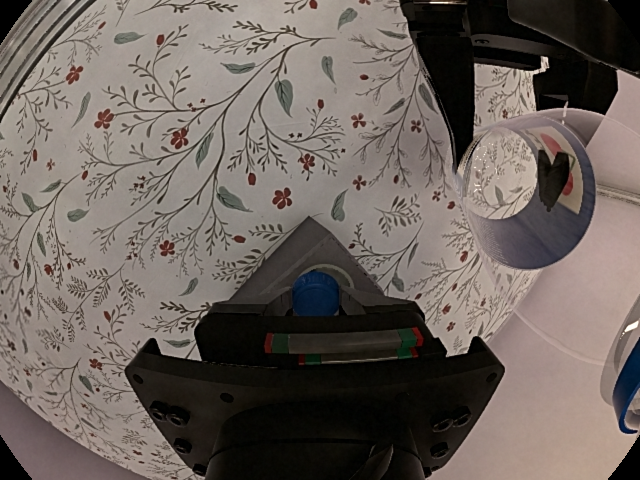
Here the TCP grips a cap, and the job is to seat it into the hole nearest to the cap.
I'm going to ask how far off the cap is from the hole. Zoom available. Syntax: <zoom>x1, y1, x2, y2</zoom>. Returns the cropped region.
<zoom>260, 230, 400, 370</zoom>
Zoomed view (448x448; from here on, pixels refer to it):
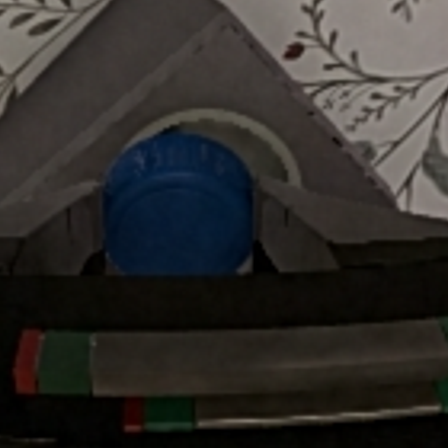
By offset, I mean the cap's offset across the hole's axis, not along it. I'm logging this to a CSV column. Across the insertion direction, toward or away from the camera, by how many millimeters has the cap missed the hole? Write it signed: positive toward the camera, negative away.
2.1
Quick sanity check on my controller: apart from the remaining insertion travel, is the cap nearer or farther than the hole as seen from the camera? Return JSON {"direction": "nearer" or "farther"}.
{"direction": "nearer"}
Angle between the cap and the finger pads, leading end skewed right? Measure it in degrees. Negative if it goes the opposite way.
1
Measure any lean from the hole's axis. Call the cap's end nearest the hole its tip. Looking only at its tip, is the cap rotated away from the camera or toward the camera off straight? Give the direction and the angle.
Toward the camera, 9°
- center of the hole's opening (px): (205, 199)
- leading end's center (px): (178, 197)
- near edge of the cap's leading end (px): (179, 132)
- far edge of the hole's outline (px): (203, 271)
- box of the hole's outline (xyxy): [119, 119, 291, 271]
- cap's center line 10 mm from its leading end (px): (178, 229)
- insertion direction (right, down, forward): [0.01, -0.27, 0.96]
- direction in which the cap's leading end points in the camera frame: [0.00, -0.42, 0.91]
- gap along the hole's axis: 0.0036 m
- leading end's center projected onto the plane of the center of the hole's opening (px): (179, 189)
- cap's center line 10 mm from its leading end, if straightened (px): (177, 222)
